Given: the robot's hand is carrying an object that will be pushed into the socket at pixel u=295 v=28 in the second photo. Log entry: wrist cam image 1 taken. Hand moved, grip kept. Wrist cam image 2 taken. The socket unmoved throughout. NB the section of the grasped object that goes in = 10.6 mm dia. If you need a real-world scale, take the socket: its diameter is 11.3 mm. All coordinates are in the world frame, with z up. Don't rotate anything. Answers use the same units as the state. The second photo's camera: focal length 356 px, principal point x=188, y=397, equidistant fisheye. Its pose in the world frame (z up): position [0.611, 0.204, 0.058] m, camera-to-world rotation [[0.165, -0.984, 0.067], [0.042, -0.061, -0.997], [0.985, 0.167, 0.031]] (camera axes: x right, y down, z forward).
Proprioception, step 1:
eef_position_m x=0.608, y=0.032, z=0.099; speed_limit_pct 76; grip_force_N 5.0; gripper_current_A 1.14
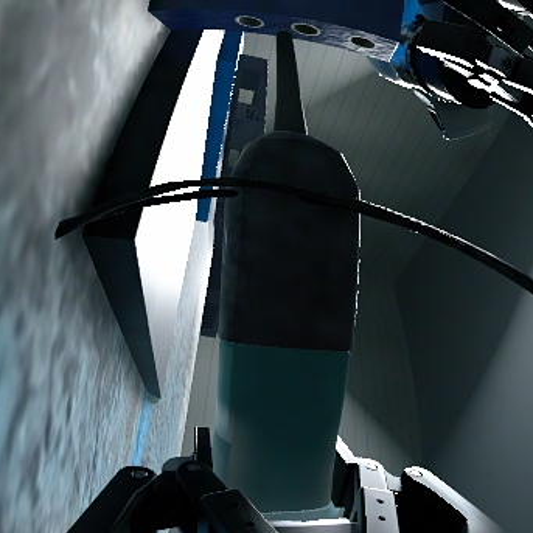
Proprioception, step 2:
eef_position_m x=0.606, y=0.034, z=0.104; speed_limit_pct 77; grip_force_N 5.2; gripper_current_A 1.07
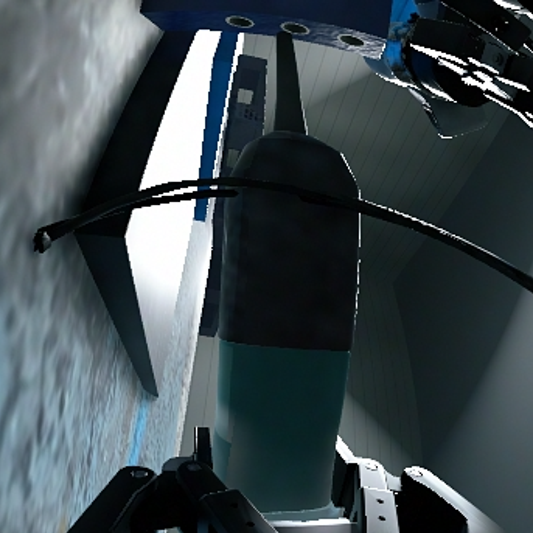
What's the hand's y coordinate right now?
0.034 m
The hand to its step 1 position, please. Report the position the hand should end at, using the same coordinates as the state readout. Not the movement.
x=0.608, y=0.032, z=0.099
